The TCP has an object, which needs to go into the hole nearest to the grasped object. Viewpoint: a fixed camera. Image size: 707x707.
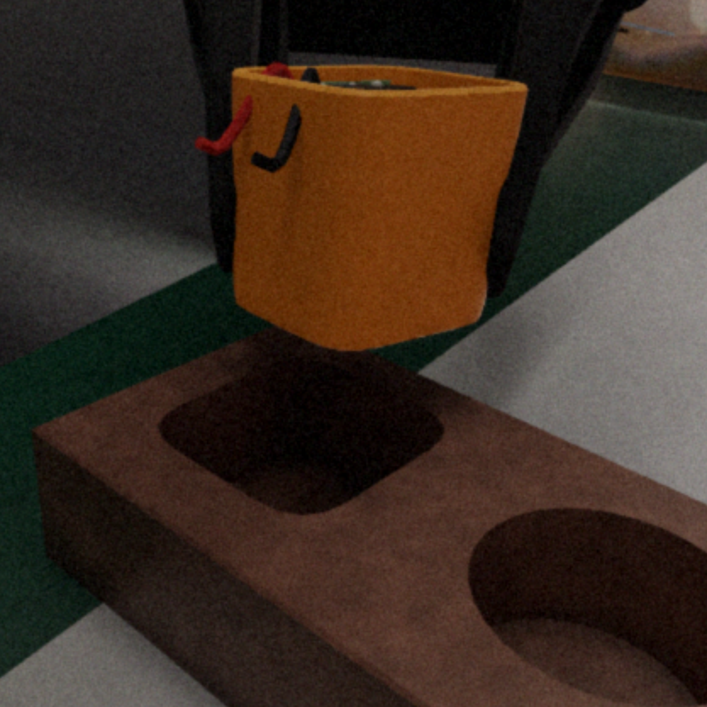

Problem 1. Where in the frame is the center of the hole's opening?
[301, 426]

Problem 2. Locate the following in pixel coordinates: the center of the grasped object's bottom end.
[355, 312]

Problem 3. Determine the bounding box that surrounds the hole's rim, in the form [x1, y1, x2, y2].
[160, 357, 443, 515]

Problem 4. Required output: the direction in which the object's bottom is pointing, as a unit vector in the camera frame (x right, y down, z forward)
[-0.04, 0.90, 0.43]

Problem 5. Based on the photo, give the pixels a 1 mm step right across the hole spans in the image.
6.4

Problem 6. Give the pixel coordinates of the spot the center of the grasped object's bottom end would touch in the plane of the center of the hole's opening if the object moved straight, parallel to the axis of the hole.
[346, 407]

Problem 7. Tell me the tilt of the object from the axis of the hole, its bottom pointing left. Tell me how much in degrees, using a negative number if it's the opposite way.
0.1

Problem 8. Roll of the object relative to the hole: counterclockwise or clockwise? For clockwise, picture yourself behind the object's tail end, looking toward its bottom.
Clockwise

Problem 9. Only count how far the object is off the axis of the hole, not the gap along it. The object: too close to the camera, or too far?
Too far

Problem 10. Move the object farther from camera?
No

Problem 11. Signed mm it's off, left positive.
-7 mm

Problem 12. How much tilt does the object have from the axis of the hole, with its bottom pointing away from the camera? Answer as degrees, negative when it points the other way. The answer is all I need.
-7.0

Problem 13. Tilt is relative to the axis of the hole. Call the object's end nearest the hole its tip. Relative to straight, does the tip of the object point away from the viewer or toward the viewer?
toward
